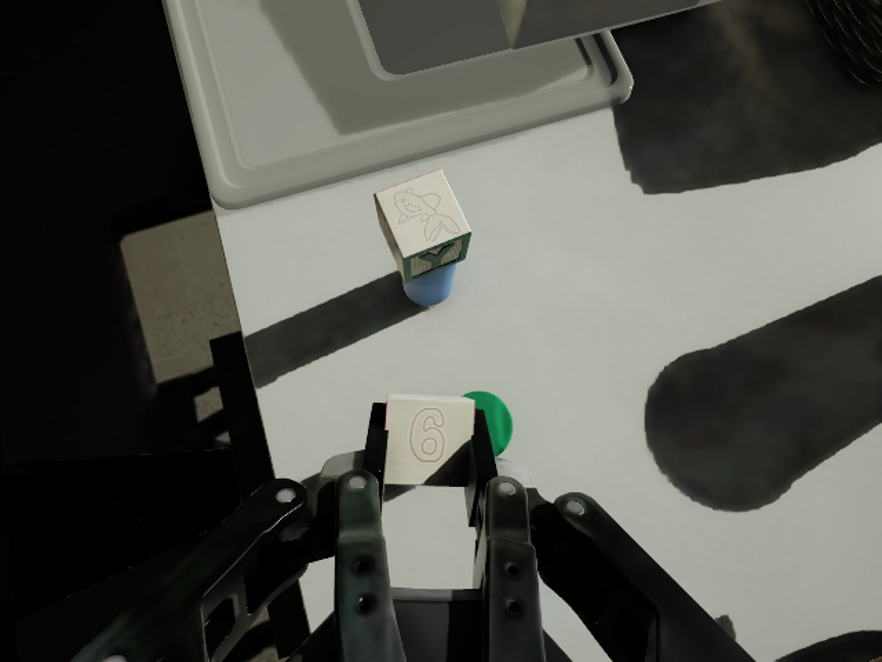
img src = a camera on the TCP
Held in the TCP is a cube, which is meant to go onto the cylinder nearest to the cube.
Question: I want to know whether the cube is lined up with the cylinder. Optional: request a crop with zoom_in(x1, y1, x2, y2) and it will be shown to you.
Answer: zoom_in(210, 270, 530, 590)
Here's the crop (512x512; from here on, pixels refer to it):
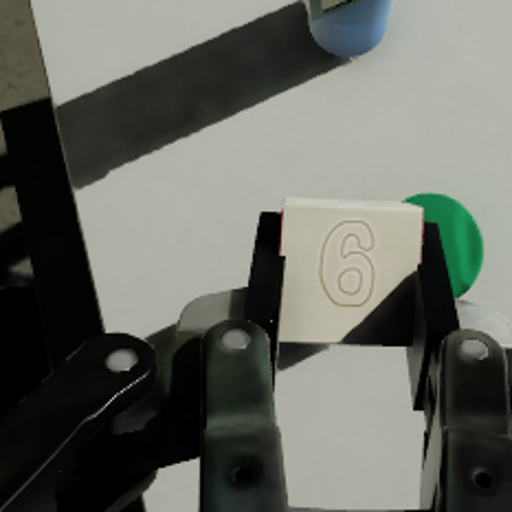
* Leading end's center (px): [341, 258]
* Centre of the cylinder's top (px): [430, 248]
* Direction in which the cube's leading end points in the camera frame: [-0.10, 0.09, 0.99]
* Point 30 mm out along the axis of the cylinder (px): [446, 244]
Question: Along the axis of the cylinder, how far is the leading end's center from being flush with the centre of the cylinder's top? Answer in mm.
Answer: Unclear when looking along the axis: probably 0 to 12 mm. A side view would help.
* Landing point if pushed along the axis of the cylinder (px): [341, 259]
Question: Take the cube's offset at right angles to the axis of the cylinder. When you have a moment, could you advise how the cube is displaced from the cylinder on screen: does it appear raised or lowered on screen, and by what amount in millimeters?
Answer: Lowered, 2.8 mm
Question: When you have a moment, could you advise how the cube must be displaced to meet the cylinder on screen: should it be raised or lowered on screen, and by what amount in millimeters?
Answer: Raised, 2.8 mm
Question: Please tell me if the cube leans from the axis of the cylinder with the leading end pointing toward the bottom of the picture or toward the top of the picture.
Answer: Up
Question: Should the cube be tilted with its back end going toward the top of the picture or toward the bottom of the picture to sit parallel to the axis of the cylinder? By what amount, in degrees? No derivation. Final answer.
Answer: Up, 8°
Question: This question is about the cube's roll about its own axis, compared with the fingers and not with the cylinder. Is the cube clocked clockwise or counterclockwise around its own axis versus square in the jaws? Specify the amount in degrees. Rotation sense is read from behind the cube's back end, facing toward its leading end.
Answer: Counterclockwise, 1°
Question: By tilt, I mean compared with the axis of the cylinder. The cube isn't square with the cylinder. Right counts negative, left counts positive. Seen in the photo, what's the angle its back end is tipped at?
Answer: -3°
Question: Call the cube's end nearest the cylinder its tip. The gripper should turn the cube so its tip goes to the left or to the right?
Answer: So the tip goes to the right.
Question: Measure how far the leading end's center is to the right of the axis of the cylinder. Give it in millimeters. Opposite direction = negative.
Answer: -23.5
